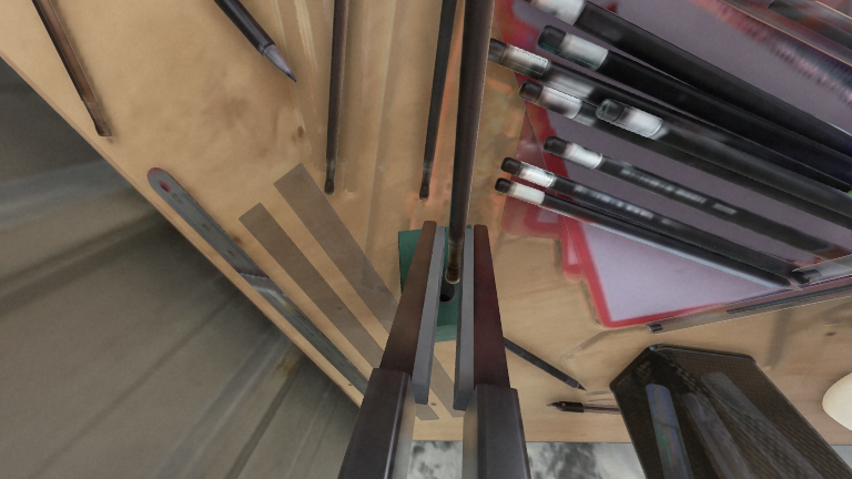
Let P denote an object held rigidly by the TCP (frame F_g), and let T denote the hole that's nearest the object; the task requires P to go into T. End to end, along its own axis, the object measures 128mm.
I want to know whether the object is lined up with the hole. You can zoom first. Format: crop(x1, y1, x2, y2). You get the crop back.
crop(380, 220, 500, 340)
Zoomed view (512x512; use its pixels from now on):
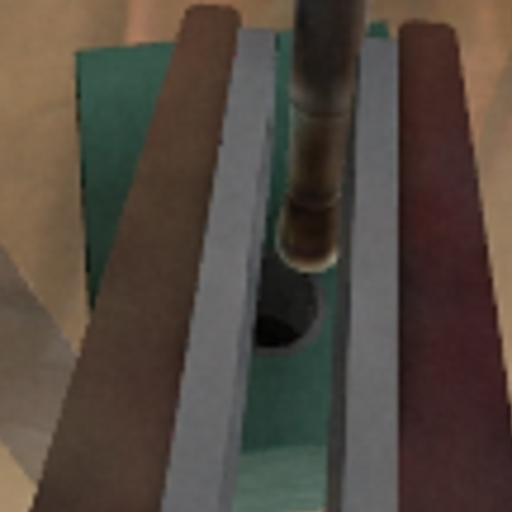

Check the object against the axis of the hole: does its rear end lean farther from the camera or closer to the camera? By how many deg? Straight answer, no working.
17.4 degrees farther

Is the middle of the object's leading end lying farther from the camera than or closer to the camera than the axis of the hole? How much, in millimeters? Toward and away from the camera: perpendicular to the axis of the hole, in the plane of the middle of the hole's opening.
2.3 mm farther

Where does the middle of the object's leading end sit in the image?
[308, 247]

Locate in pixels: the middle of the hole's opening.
[271, 302]

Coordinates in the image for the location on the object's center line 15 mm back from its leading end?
[319, 130]

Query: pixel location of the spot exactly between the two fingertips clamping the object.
[312, 104]

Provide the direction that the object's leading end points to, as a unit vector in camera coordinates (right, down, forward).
[0.01, 0.76, 0.65]

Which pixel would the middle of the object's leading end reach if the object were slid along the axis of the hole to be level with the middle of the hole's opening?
[301, 285]

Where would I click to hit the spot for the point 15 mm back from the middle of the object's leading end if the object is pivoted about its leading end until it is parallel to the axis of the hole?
[322, 174]
